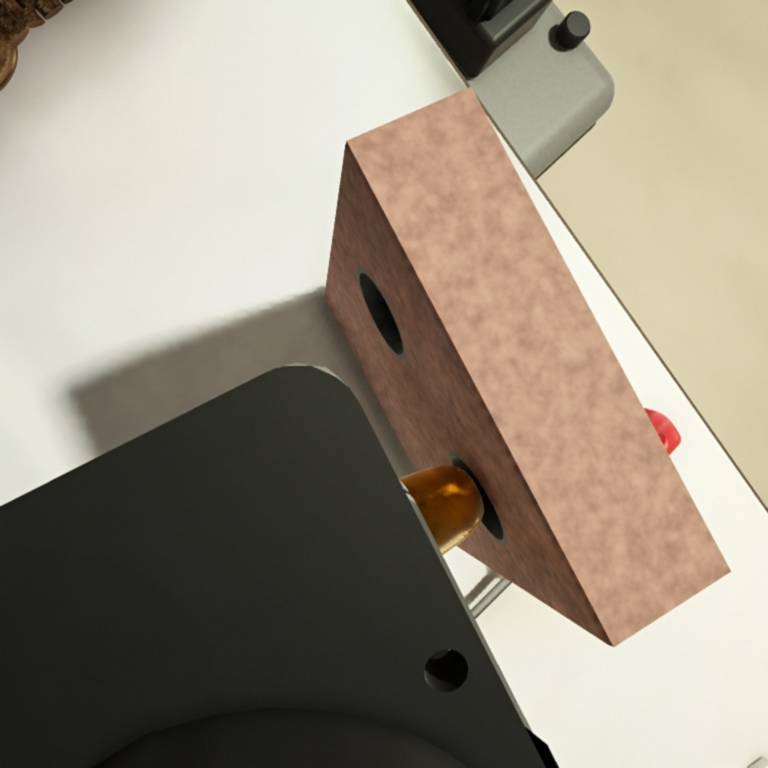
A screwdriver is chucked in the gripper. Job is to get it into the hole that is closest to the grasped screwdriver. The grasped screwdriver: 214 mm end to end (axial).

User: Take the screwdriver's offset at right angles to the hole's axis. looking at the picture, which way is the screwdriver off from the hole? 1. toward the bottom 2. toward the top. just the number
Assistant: 2
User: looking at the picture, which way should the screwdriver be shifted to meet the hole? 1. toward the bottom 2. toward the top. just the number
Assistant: 1
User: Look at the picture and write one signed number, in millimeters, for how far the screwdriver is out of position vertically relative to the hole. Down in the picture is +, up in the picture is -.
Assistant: -2.6 mm
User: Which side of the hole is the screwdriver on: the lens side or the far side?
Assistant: the lens side
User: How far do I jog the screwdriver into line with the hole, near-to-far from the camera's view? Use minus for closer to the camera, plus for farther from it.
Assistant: +7.7 mm
